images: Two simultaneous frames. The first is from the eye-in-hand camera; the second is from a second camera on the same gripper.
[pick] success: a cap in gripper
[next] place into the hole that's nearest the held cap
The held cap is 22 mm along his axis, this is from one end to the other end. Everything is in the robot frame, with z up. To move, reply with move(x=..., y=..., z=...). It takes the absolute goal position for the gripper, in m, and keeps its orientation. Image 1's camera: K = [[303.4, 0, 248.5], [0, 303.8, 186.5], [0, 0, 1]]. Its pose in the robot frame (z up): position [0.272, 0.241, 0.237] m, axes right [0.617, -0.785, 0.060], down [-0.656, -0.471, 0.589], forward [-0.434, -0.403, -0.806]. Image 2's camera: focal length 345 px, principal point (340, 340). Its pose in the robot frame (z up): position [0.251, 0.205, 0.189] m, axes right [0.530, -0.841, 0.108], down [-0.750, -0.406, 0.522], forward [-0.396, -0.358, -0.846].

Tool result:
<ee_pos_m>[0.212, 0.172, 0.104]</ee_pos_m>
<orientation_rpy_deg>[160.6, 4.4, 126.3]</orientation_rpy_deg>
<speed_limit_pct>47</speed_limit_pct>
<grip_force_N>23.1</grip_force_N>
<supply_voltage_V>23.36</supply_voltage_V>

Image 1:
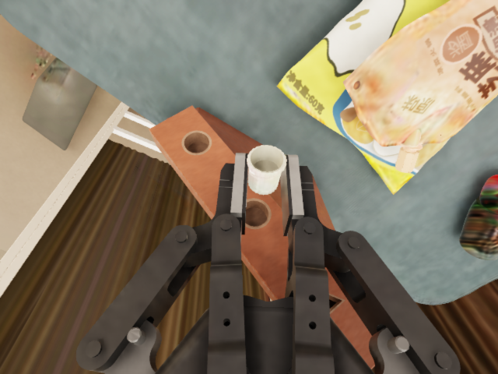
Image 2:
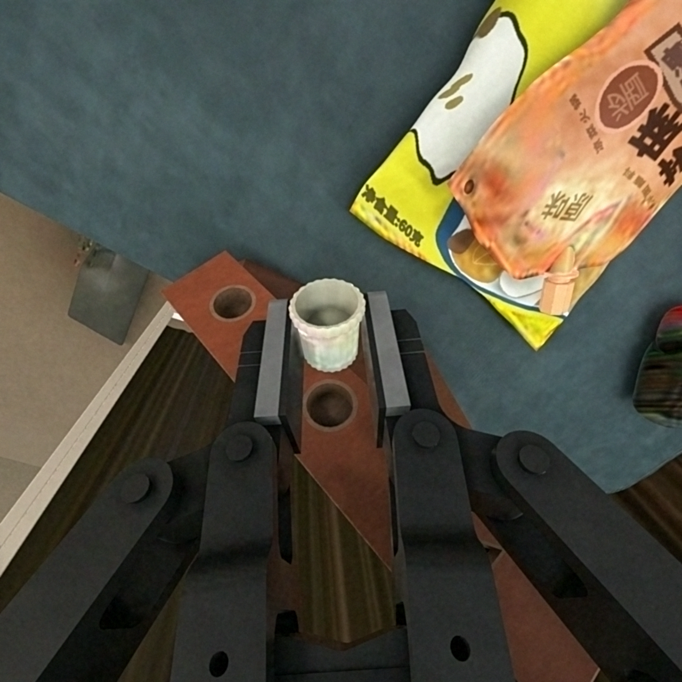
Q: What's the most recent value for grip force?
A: 23.1 N

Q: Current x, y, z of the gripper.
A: [0.212, 0.172, 0.104]

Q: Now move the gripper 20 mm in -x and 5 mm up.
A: move(x=0.192, y=0.172, z=0.109)
